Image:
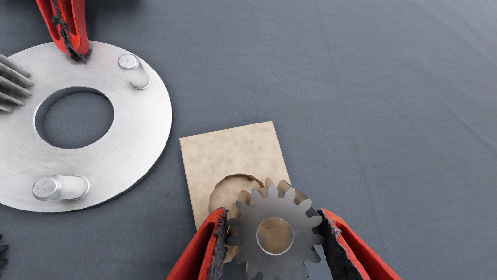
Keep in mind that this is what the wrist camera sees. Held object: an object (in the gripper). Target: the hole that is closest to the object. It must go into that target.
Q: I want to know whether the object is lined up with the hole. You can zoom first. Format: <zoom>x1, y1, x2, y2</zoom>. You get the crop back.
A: <zoom>180, 120, 340, 280</zoom>
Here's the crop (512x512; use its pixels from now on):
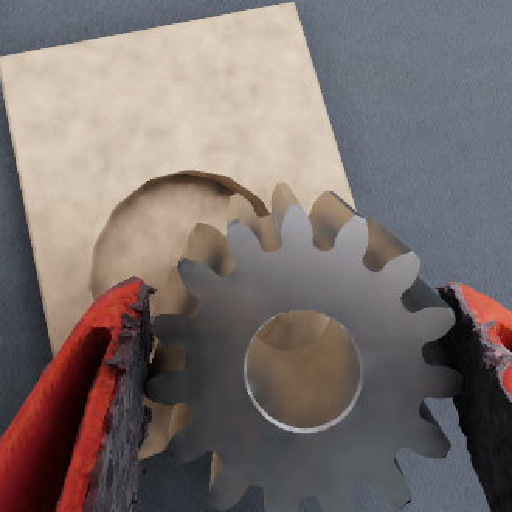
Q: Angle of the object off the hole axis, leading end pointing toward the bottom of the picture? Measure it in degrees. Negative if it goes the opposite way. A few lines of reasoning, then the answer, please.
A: Leading end at (287, 305)
20 mm back along its center line: (299, 353)
If it were straight, that would be at (332, 326)
The difference has a component of 26.5 px toward the bottom of the picture
At about 7.71 px/mm, that's 26.5 / 7.71 = 3.4 mm
Its back end leans asin(3.4 / 20) = 10° that way, so its leading end points toward the top of the picture
Final answer: -10
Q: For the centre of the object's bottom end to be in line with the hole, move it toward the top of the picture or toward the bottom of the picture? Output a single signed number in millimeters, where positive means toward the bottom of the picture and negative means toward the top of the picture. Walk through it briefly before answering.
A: Leading end at (287, 305), hole at (192, 273)
Gap along the axis ≈ 26.6 mm
Pushed straight in, it lands at (248, 287)
Its miss has a component of 15.1 px toward the bottom of the picture
Scale that way ≈ 4.9 px/mm
Offset = 15.1 / 4.9 = 3.1 mm
Final answer: -3.1
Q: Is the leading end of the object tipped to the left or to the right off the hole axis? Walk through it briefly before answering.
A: Leading end at (287, 305)
20 mm back along its center line: (299, 353)
If it were straight, that would be at (332, 326)
The difference has a component of 31.9 px to the left
At about 6.68 px/mm, that's 31.9 / 6.68 = 4.8 mm
Its back end leans asin(4.8 / 20) = 14° that way, so its leading end points to the right
Final answer: right
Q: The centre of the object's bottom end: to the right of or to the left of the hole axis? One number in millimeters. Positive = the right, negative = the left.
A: 12.4
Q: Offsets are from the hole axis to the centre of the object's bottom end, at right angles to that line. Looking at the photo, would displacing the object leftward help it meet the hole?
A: Yes
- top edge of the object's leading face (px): (285, 182)
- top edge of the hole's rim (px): (193, 169)
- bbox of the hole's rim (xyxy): [89, 170, 288, 385]
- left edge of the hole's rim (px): (88, 275)
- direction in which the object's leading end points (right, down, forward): [0.03, 0.08, 1.00]
